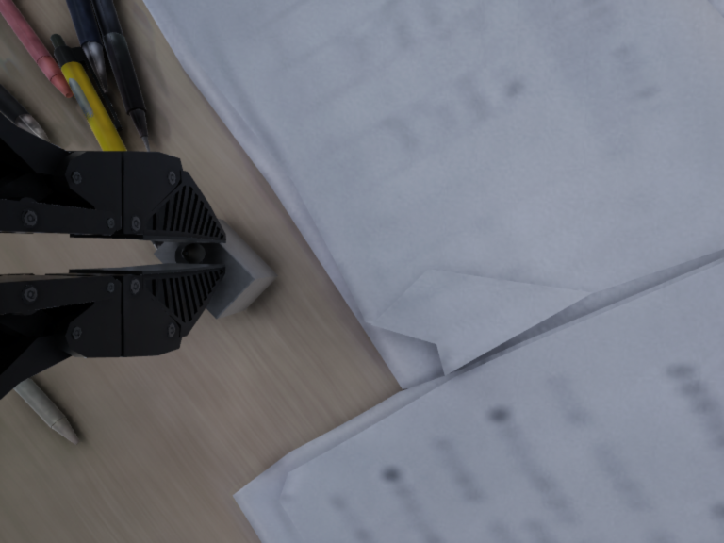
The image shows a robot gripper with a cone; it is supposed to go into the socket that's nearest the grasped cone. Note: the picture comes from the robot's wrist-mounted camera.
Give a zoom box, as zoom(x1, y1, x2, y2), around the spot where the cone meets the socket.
zoom(140, 200, 250, 310)
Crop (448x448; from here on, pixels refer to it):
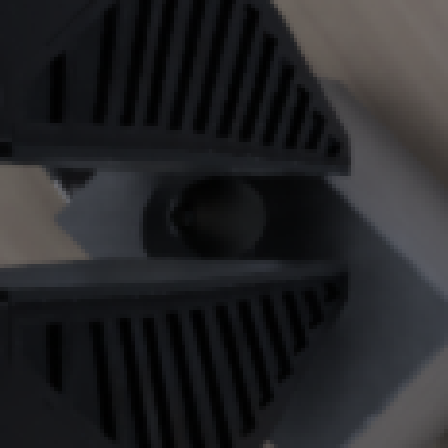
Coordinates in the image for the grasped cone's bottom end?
[222, 216]
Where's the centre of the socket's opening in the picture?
[199, 230]
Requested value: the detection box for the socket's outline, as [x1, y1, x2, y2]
[141, 168, 258, 291]
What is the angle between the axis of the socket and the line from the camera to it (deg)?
27°
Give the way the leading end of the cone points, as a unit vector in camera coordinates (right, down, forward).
[-0.17, -0.04, 0.98]
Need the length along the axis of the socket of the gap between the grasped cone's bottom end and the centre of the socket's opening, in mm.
2 mm
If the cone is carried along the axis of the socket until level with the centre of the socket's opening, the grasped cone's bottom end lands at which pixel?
[229, 217]
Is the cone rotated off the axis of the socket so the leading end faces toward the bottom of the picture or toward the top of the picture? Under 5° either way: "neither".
neither
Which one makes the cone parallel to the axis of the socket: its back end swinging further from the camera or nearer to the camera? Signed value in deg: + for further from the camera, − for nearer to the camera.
16
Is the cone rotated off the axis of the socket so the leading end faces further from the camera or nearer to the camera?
further
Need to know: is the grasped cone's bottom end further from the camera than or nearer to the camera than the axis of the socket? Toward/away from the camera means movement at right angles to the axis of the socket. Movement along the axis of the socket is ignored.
nearer
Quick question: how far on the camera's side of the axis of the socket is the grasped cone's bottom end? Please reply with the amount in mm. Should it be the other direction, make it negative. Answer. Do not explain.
4
